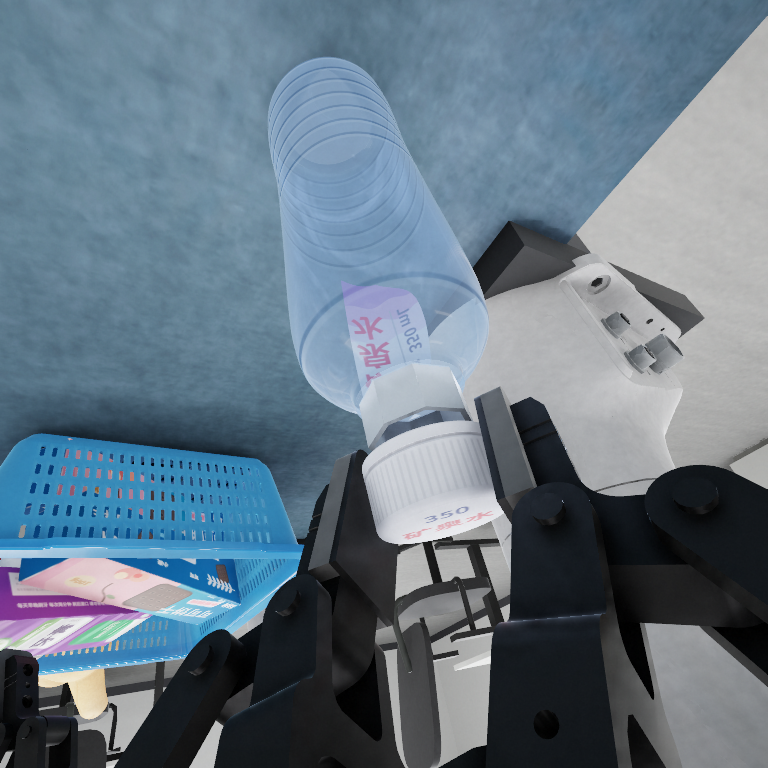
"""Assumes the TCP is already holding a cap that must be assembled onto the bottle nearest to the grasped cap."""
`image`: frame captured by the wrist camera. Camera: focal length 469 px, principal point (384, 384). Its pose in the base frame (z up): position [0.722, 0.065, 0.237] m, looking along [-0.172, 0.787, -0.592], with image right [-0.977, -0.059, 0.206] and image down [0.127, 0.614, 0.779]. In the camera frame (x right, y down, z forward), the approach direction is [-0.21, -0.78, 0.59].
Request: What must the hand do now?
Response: Tilt the cap's rear end 5° toward the viewer, pivoting on its leading end. Then guide it straight on.
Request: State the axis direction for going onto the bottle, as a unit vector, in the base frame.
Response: [0.00, 0.00, -1.00]
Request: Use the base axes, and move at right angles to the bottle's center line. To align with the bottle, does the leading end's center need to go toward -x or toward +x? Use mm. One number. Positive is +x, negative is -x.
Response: -0.1
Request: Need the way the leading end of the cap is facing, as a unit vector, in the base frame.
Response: [0.03, -0.08, -1.00]
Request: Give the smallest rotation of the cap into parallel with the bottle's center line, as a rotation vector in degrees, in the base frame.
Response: [5, 2, 0]
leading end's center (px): (427, 454)
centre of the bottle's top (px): (422, 437)
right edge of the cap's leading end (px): (492, 434)
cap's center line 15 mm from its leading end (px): (445, 513)
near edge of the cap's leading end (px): (419, 426)
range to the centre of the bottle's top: 11.9 cm
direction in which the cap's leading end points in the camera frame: [-0.23, -0.82, 0.52]
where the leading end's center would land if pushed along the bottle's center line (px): (422, 437)
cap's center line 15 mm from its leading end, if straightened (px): (445, 511)
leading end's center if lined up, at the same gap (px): (427, 454)
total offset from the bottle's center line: 0.2 mm
